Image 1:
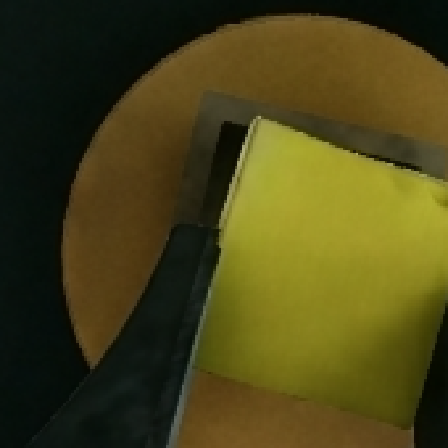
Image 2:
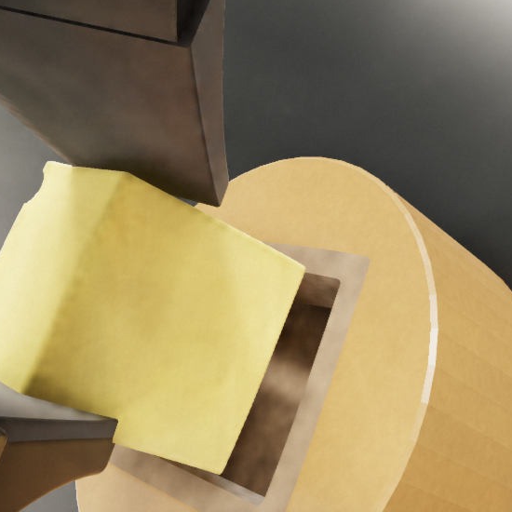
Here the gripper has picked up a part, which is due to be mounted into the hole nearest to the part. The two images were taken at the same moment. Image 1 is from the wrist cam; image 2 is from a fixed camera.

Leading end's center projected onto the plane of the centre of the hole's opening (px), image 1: [313, 244]
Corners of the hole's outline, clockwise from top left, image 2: [202, 256], [344, 277], [262, 508], [124, 442]
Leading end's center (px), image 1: [315, 250]
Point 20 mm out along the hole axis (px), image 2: [140, 323]
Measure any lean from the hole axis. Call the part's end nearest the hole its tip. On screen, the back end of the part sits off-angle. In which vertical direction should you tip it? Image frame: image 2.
Up
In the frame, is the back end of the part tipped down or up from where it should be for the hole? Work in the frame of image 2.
down
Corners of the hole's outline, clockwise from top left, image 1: [221, 120], [425, 163], [379, 374], [172, 336]
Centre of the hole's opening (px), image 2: [228, 364]
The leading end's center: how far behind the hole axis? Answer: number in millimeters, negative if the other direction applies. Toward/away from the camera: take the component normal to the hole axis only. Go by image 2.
+1.2
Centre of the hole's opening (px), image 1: [301, 248]
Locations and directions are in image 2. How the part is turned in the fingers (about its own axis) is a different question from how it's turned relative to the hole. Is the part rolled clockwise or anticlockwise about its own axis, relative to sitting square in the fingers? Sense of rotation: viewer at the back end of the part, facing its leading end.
Clockwise
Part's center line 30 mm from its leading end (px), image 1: [330, 273]
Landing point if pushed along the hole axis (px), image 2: [228, 352]
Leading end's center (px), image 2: [211, 344]
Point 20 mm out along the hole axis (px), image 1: [308, 277]
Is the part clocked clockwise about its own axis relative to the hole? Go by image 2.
Yes
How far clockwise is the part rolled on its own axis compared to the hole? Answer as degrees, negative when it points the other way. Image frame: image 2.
+5
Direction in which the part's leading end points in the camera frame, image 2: [0.72, 0.44, 0.53]
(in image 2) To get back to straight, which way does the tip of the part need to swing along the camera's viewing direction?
Away from the camera
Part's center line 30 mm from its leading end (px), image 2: [56, 277]
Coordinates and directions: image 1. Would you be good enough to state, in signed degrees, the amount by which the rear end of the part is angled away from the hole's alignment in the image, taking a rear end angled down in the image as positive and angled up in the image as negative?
-6°
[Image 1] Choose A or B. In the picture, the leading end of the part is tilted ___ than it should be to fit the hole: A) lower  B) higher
A
